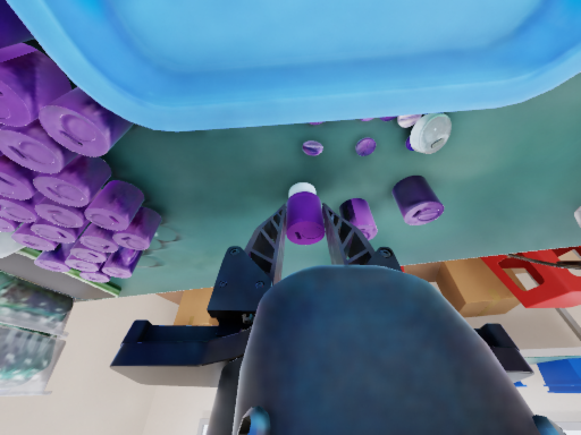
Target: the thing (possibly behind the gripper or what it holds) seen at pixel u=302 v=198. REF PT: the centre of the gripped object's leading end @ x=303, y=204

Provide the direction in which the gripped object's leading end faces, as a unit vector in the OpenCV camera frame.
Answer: [-0.01, -0.74, 0.67]
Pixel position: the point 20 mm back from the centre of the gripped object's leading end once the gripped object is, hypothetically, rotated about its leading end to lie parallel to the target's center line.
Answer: x=305, y=224
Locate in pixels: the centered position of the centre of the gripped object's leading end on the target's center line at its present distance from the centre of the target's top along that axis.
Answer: x=303, y=206
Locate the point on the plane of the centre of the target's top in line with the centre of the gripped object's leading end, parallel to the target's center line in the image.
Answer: x=303, y=196
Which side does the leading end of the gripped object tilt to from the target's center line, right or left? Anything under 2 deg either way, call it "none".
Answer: none
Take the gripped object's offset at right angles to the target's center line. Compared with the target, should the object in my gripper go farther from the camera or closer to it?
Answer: It should go farther from the camera.
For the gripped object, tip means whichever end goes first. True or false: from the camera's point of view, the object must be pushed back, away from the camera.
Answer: True
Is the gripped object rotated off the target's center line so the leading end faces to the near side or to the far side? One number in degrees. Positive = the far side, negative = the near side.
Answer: 2
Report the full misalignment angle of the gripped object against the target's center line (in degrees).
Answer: 2 deg
